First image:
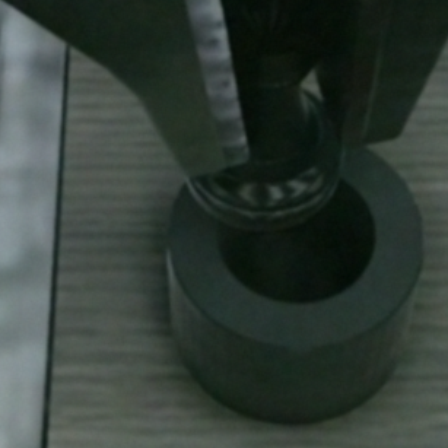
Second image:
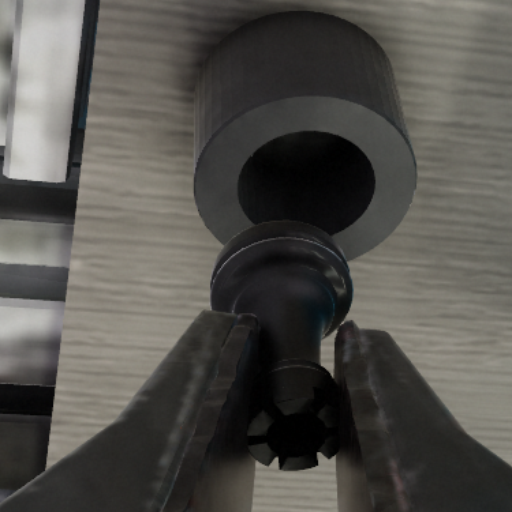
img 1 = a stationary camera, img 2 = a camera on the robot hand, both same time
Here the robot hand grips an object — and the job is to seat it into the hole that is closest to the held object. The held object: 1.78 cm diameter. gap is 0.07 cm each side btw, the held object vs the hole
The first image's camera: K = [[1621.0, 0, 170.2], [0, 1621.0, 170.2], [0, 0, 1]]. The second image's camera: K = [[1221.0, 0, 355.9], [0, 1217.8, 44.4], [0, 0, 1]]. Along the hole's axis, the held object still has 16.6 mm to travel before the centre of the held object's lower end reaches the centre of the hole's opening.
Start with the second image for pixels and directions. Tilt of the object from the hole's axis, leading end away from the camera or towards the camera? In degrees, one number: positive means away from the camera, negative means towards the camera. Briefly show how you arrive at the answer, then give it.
If it were straight, the object would be seen about 42° from end-on
It's seen about 40° from end-on
Its rear end leans 42 - 40 = 2° towards the camera, so its leading end points away from the camera
So: 2
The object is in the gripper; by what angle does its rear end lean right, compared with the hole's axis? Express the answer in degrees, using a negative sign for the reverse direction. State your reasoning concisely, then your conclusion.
Leading end at x=279, y=272
20 mm back along its center line: x=291, y=387
If it were straight, that would be at x=288, y=391
The difference has a component of 3.2 px right
At about 8.87 px/mm, that's 3.2 / 8.87 = 0.4 mm
Its rear end leans asin(0.4 / 20) = 1° that way, so its leading end points left
So: 1
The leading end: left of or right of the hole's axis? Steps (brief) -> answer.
Leading end at x=279, y=272, hole at x=306, y=187
Gap along the axis ≈ 16.6 mm
Pushed straight in, it lands at x=273, y=191
Its miss has a component of 33.7 px left
Scale that way ≈ 7.22 px/mm
Offset = 33.7 / 7.22 = 4.7 mm
So: Left
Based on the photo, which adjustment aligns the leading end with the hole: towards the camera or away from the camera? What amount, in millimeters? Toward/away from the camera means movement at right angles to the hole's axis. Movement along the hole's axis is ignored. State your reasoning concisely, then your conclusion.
The second image: leading end at x=279, y=272, hole at x=306, y=187
The first image: leading end at x=261, y=168, hole at x=295, y=232
Let g be the gap along the axis, d the offset away from the second image's camera, and s the offset to the right in the second image
s ≈ -4.7 mm
In the second image it looks 10.2 mm out along the axis: 0.62 g + 0.78 d + 0.02 s = 10.2
In the first image it looks 6.8 mm out along the axis: 0.5 g - 0.81 d + 0.3 s = 6.8
Solving: g = 16.5 mm, d = 0.1 mm
So: Towards, 0.1 mm
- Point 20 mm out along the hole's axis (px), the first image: x=302, y=142
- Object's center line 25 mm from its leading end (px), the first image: x=268, y=26
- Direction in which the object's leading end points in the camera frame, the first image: [0.02, 0.56, 0.83]
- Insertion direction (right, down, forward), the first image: [0.03, 0.53, 0.85]
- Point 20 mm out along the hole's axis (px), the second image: x=318, y=286
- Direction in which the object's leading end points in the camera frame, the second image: [-0.12, -0.49, 0.86]
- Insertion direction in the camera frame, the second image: [-0.11, -0.52, 0.85]
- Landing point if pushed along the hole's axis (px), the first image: x=258, y=241
